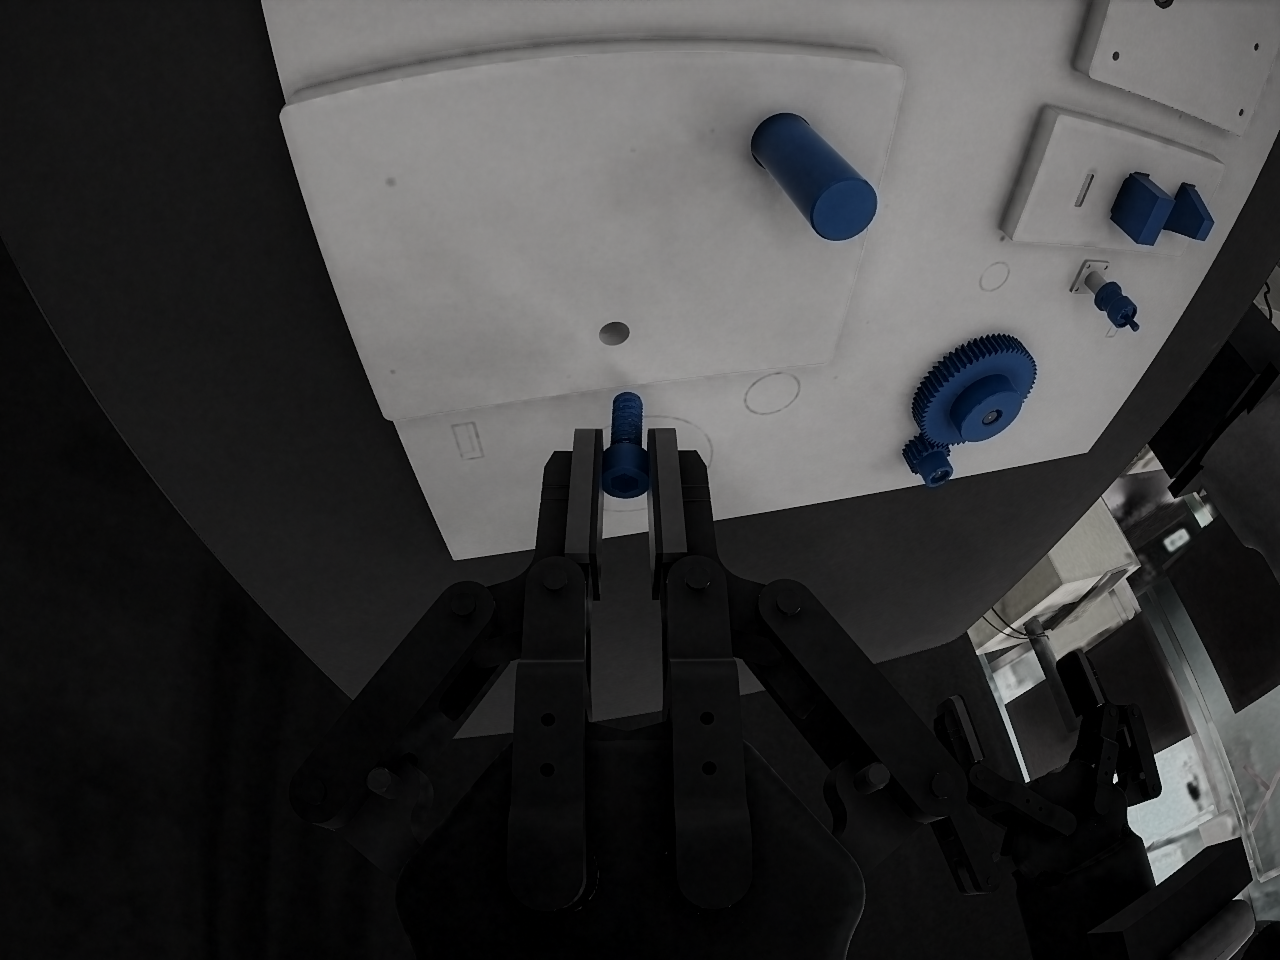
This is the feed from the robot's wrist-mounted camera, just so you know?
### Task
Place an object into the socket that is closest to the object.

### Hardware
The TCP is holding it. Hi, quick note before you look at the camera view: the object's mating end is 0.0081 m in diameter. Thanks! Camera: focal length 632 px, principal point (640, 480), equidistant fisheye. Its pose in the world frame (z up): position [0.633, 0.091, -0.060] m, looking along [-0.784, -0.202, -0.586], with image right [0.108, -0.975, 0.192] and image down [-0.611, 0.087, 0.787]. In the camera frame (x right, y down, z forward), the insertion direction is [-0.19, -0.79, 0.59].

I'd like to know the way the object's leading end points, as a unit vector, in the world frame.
[-0.01, -0.21, -0.98]
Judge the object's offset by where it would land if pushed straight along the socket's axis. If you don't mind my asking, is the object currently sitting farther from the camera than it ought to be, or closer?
farther
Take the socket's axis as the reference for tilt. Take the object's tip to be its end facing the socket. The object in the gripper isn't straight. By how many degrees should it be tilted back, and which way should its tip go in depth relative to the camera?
4°, tip toward the camera
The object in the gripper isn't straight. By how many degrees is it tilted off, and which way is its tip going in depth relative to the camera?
4°, tip away from the camera
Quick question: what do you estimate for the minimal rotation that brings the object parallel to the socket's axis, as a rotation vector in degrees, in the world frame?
[12, 0, 0]
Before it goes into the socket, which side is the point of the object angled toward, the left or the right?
It's angled toward the right.
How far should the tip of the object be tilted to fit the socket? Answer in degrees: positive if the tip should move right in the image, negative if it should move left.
-11°
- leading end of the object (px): (627, 402)
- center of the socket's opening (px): (614, 334)
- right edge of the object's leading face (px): (642, 400)
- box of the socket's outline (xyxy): [599, 322, 629, 345]
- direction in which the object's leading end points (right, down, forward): [0.01, -0.78, 0.62]
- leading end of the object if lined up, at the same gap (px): (629, 391)
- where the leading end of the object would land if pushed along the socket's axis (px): (613, 345)
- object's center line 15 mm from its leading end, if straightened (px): (638, 443)
